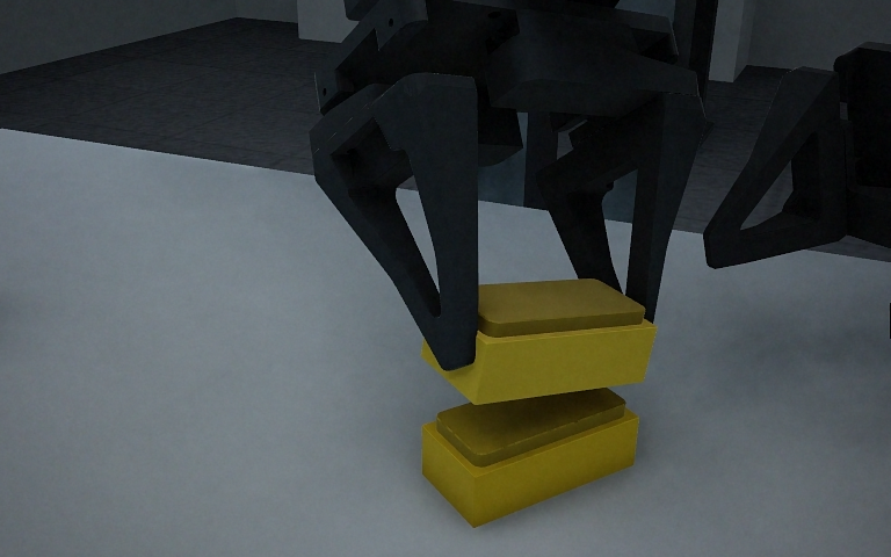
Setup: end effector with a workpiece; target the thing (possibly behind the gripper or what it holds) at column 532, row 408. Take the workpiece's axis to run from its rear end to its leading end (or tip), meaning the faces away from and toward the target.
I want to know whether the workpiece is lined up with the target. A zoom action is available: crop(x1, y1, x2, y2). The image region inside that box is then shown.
crop(350, 207, 700, 557)
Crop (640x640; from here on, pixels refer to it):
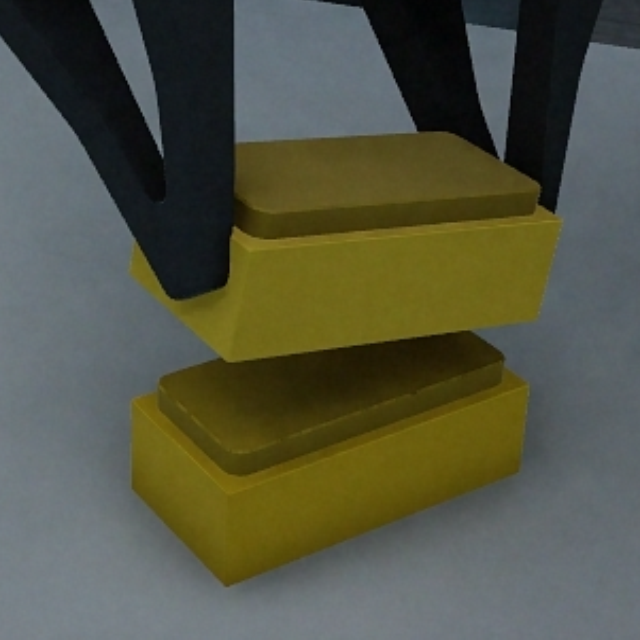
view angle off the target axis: 58°
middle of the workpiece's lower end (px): (335, 297)
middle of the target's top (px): (333, 368)
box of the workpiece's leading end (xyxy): [127, 243, 538, 363]
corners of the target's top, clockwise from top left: (148, 377), (418, 291), (515, 358), (233, 457)

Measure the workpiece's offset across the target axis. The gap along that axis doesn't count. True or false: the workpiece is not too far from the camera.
True

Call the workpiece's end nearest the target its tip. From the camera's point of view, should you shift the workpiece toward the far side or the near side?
The far side

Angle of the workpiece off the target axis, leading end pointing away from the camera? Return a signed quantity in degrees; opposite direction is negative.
-6

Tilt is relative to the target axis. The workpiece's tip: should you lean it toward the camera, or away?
away
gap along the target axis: 16 mm
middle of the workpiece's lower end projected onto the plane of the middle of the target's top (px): (331, 379)

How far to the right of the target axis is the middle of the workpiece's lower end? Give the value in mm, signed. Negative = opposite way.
0

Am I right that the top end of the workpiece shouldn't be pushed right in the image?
Yes
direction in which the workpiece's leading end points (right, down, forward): [-0.16, 0.93, 0.34]
